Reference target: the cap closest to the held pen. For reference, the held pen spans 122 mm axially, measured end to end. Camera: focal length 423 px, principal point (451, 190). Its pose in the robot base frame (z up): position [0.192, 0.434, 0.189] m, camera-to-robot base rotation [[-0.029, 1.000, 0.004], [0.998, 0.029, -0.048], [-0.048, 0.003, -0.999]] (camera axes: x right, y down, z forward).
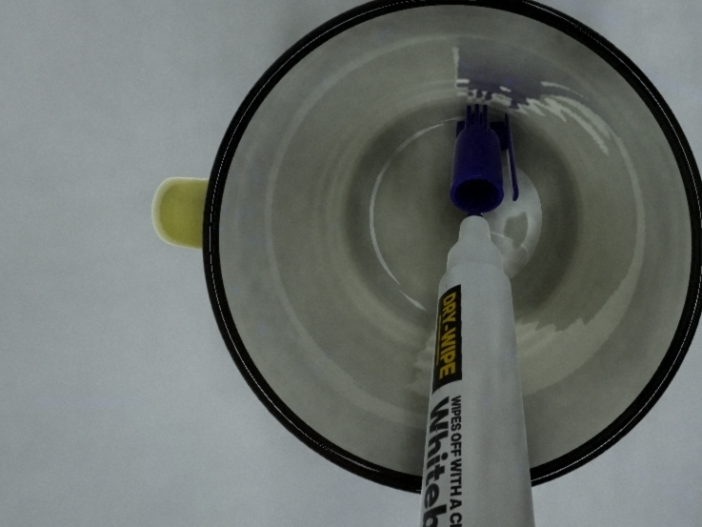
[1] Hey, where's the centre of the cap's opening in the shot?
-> (476, 195)

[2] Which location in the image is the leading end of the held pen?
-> (474, 210)

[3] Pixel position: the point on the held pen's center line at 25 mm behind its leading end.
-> (474, 276)

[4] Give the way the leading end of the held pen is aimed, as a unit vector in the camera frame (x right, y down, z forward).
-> [0.04, -0.54, 0.84]

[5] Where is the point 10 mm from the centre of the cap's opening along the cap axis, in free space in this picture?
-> (476, 220)

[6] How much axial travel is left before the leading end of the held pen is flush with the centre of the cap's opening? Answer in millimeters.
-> 10.7 mm

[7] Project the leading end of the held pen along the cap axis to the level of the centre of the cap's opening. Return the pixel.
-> (474, 182)

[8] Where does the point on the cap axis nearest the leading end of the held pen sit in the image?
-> (476, 222)

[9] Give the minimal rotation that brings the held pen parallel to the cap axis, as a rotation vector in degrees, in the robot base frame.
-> [1, 11, -1]

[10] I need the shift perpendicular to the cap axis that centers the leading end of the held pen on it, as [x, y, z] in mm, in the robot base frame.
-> [3.7, 0.7, -3.5]

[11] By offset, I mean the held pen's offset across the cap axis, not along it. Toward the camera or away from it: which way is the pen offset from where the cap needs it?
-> Toward

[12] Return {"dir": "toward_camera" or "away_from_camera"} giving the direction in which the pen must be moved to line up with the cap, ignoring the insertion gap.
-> {"dir": "away_from_camera"}

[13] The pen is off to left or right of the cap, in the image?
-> Left

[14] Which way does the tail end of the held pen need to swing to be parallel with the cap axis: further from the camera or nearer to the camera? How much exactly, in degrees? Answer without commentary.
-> 11° further

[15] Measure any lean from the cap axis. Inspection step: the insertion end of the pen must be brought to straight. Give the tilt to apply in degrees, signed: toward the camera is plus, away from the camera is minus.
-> 11°

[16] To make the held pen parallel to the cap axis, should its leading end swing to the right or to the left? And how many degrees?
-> 1° right
